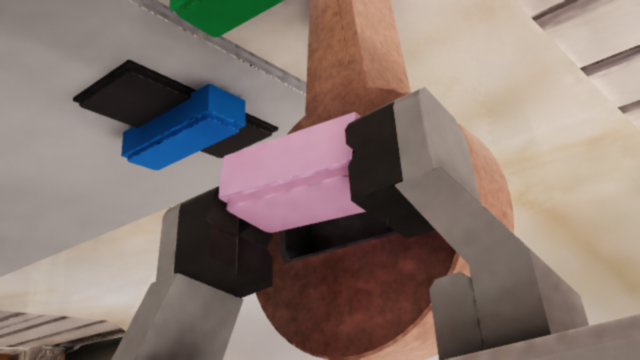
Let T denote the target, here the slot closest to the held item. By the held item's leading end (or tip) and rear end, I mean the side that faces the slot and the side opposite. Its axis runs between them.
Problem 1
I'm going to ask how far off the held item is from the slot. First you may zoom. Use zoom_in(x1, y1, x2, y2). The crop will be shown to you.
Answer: zoom_in(190, 20, 530, 360)
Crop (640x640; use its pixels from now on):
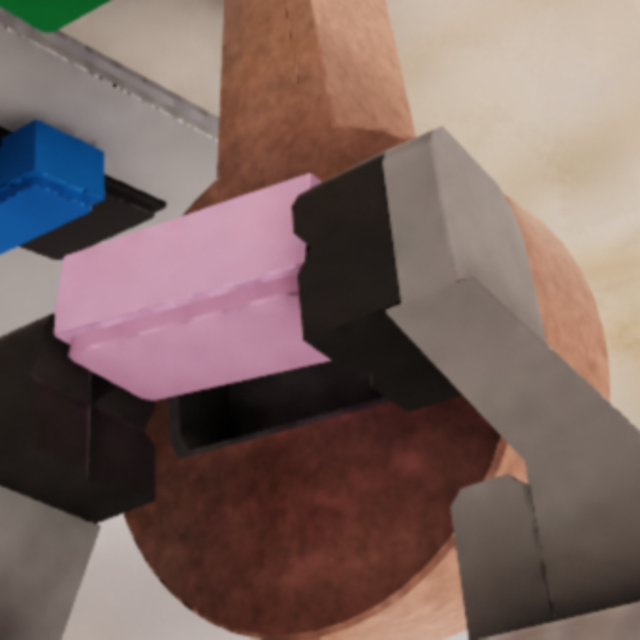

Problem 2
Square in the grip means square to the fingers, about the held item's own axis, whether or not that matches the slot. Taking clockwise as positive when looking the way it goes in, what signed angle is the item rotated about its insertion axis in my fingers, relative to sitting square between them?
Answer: 9°

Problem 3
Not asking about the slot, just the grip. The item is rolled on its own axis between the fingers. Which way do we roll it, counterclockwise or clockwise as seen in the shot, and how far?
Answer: Counterclockwise, 9°

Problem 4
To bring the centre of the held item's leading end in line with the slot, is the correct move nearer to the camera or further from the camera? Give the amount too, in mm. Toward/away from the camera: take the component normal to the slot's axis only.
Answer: 4 mm further

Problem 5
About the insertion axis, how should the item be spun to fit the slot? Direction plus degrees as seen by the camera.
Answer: CCW 2°

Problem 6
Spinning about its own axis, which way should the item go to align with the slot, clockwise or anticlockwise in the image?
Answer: It should go anticlockwise.

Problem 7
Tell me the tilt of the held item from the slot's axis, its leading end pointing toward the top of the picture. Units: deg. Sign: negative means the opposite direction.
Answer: -10
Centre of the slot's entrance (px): (284, 368)
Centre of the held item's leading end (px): (266, 333)
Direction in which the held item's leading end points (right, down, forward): [0.60, 0.42, 0.69]
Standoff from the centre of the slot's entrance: 9 mm
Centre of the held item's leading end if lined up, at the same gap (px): (231, 351)
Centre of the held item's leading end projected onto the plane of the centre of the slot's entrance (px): (318, 352)
